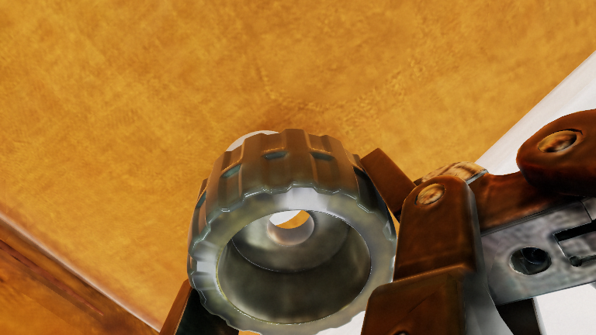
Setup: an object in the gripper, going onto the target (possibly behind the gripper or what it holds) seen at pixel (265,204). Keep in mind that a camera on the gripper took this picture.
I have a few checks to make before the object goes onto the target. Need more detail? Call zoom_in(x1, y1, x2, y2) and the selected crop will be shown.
zoom_in(150, 75, 410, 335)
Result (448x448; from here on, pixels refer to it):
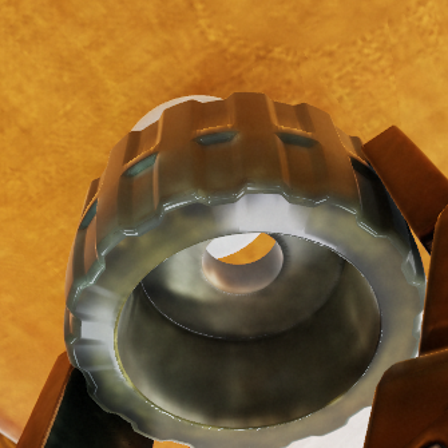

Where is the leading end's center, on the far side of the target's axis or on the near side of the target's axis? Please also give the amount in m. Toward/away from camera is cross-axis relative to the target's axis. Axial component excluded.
far side, 0.0019 m

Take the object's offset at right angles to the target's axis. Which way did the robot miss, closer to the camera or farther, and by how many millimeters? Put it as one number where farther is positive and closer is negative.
+1.9 mm

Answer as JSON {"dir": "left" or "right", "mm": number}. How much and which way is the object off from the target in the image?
{"dir": "right", "mm": 8.1}

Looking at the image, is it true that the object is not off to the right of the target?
No

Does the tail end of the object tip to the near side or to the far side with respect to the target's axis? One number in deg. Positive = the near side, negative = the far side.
-1

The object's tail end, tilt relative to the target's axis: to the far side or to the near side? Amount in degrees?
far side, 1 degree

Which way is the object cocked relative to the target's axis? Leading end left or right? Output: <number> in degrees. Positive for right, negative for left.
-1
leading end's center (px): (239, 231)
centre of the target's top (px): (198, 222)
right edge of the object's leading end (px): (389, 224)
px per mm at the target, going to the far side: 4.2
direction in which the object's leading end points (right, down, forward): [-0.08, -0.48, 0.87]
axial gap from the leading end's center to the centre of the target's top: 0.0008 m
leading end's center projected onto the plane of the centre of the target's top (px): (239, 229)
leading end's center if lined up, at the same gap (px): (198, 224)
